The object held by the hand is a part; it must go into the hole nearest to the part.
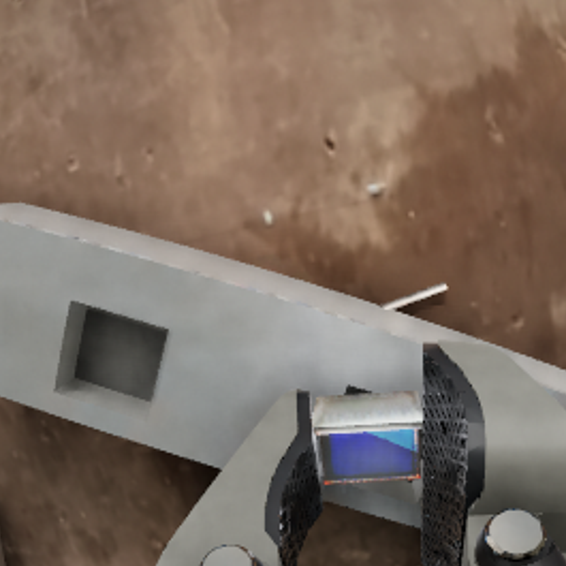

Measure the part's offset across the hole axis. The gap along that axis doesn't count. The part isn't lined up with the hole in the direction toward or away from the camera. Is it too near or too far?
Too near
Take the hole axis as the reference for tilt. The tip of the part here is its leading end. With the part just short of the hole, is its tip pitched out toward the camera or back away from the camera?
Back away from the camera
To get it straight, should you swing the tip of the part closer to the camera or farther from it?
closer
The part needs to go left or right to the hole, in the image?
Right
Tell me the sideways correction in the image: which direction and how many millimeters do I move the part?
Right, 2.8 mm
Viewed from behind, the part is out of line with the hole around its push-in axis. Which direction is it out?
Counterclockwise
